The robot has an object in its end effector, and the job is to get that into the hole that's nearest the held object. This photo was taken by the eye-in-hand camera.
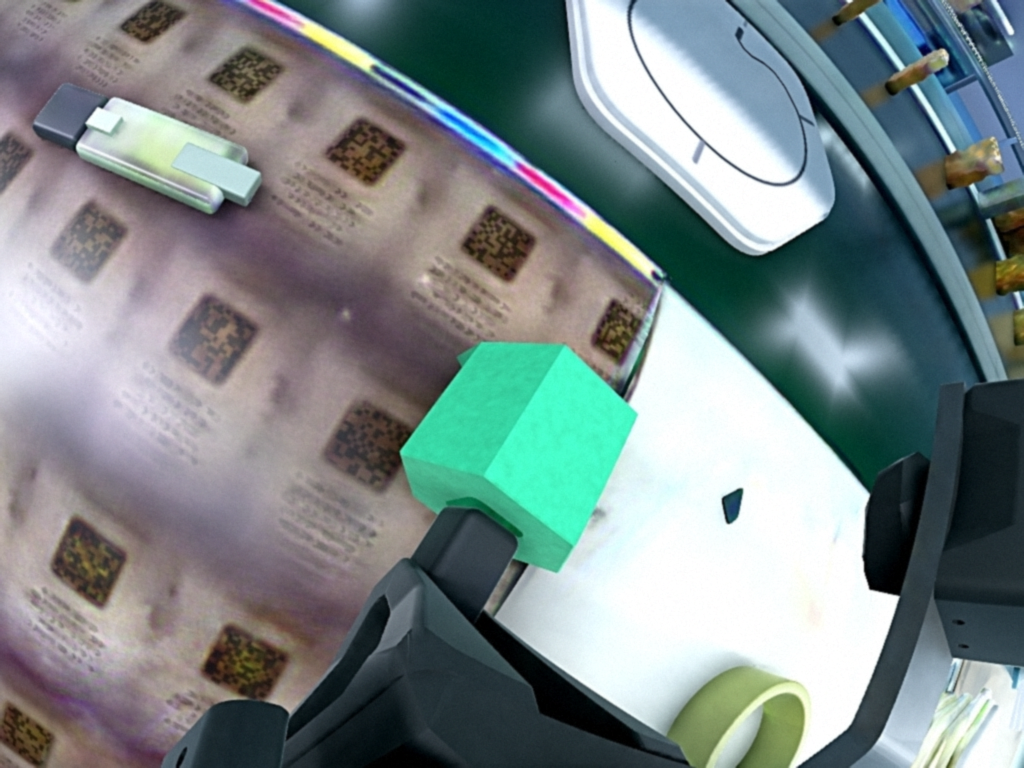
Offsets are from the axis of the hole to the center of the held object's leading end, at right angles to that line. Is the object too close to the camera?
Yes.
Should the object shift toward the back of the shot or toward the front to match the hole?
Toward the back
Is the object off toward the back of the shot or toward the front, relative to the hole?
Toward the front
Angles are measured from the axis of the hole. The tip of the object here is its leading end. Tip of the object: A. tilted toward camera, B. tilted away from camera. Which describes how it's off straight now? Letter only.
A
